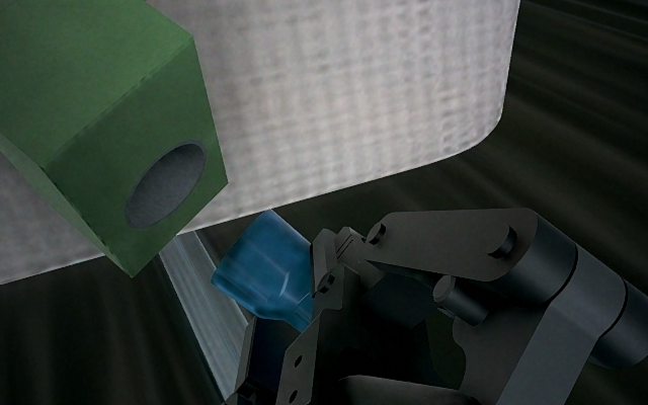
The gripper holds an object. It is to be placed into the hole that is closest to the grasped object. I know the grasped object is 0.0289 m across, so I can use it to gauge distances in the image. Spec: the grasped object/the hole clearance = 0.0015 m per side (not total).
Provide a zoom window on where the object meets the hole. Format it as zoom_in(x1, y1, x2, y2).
zoom_in(80, 110, 350, 380)
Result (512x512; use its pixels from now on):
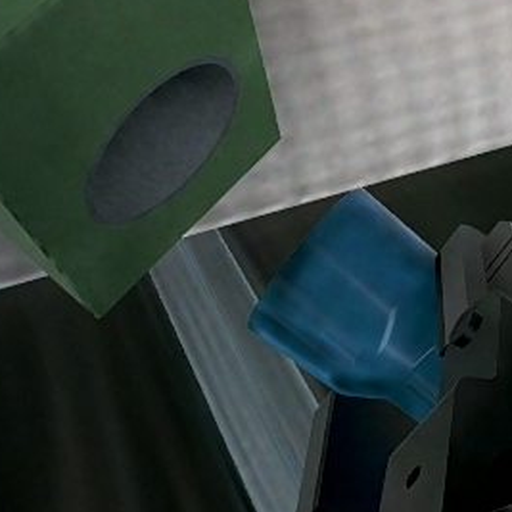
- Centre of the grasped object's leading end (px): [305, 256]
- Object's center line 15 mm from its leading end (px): [377, 314]
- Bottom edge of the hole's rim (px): [103, 216]
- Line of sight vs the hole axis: 64°
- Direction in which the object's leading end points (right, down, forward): [-0.79, -0.61, 0.07]
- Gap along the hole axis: 31.7 mm
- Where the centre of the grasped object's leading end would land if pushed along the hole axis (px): [166, 143]
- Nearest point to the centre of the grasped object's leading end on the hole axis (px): [305, 256]
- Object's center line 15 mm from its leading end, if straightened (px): [374, 313]

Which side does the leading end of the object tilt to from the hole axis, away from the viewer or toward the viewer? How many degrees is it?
10° toward

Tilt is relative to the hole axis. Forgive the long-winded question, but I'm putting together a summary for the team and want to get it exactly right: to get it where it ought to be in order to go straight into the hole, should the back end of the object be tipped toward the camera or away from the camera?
Toward

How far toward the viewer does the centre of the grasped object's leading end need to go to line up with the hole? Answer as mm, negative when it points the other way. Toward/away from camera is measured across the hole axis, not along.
0.1
